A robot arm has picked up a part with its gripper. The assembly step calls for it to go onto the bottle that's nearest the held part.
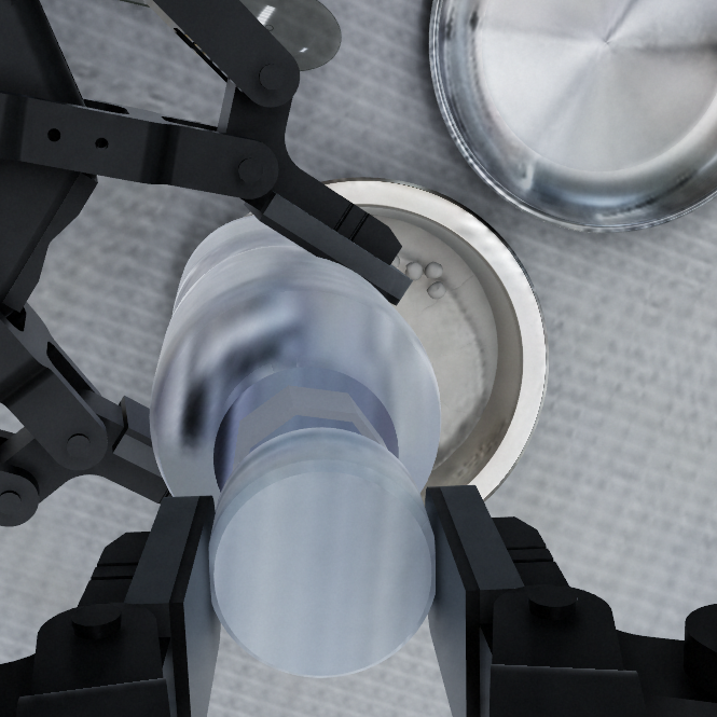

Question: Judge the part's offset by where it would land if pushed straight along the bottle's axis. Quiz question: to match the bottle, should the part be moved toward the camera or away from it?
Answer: Toward it
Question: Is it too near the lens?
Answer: No
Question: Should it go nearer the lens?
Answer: Yes
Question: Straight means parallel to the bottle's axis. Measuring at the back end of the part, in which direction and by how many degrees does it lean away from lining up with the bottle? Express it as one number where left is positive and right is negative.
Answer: +4°
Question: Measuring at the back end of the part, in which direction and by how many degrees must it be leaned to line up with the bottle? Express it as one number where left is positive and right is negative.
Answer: -4°
